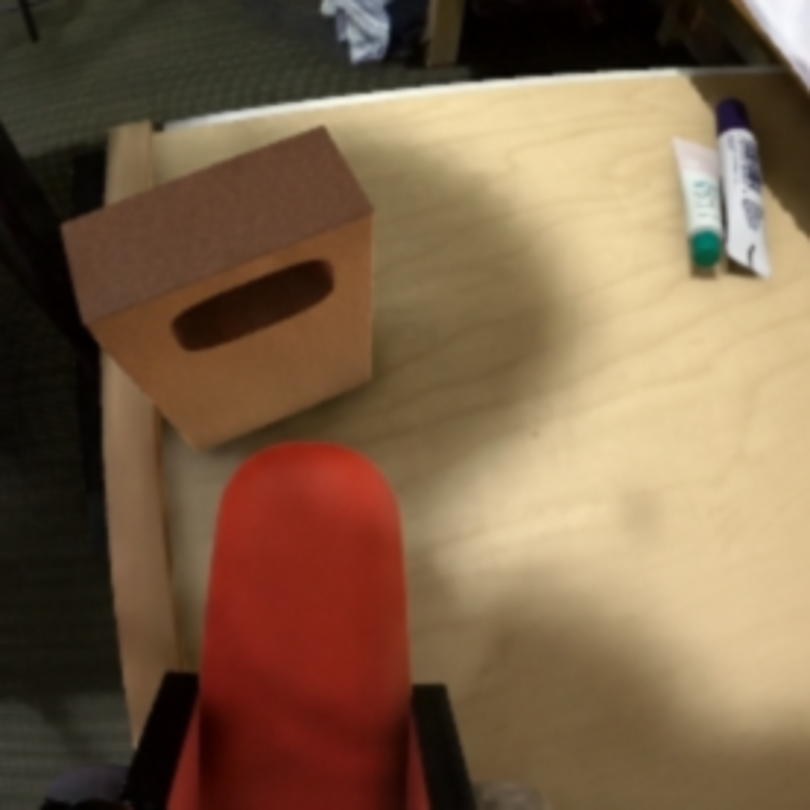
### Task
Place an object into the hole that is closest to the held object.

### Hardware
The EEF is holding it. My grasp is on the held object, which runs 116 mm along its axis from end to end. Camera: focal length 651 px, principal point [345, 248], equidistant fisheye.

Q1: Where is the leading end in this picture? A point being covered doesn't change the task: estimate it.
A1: [312, 443]
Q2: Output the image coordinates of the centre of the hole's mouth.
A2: [255, 307]
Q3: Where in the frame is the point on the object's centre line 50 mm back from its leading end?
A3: [304, 696]
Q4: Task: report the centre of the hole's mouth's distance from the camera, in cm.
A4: 13.4 cm
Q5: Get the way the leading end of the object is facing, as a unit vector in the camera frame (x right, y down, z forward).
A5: [0.02, -0.92, 0.40]
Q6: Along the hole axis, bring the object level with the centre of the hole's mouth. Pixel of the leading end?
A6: [256, 317]
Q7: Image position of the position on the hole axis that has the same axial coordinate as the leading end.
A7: [311, 436]
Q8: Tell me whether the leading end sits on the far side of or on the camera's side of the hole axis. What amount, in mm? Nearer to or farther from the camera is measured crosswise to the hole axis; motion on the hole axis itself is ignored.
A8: far side, 4.6 mm
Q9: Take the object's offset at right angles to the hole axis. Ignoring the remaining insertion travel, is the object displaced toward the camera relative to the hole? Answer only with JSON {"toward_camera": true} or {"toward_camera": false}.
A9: {"toward_camera": false}
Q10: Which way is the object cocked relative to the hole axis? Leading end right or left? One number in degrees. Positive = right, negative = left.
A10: 26
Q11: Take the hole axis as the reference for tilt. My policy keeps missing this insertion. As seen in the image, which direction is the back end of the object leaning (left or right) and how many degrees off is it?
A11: Left, 26 degrees
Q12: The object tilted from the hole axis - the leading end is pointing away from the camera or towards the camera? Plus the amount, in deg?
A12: towards, 8 degrees
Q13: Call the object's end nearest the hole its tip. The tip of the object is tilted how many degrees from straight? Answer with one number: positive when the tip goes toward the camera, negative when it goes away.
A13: +8°
